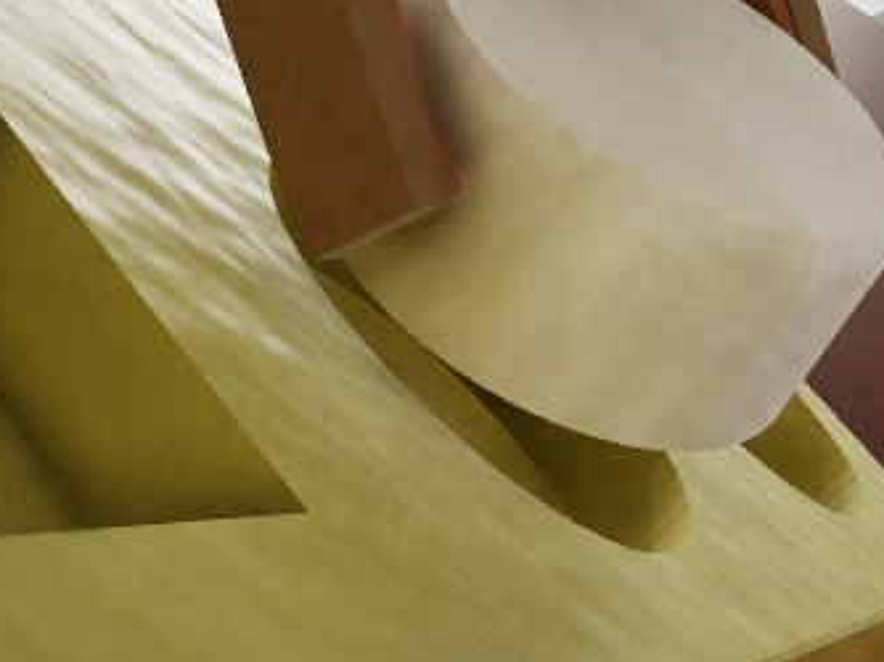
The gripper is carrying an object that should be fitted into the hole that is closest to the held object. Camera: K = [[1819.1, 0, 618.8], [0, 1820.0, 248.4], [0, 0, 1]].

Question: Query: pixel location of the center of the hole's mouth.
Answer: [489, 340]
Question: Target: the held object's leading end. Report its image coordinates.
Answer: [560, 258]
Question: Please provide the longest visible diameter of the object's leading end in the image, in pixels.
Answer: 536 px
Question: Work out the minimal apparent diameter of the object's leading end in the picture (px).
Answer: 268 px
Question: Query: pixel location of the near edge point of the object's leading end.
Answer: [468, 379]
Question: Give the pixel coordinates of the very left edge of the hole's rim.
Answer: [285, 144]
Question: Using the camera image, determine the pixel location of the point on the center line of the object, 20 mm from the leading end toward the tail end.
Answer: [658, 94]
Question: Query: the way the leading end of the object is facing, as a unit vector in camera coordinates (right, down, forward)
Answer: [-0.46, 0.75, 0.48]
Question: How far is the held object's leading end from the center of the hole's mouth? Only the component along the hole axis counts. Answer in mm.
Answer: 12 mm
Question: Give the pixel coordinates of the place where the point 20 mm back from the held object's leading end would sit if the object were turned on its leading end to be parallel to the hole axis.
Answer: [704, 109]
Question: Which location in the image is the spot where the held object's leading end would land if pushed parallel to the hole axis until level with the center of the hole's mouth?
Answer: [474, 346]
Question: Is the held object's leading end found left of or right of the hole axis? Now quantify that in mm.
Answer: Left, 1 mm
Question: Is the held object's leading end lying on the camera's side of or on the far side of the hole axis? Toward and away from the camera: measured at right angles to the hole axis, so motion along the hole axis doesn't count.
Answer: Camera's side
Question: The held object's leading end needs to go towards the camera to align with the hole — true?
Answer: No
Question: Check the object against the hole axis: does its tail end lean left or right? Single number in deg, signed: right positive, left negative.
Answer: -11
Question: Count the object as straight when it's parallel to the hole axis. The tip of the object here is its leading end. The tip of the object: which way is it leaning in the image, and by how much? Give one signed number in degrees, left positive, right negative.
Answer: -11°
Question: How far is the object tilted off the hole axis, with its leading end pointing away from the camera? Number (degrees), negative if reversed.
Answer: 18
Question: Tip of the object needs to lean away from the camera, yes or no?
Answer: No
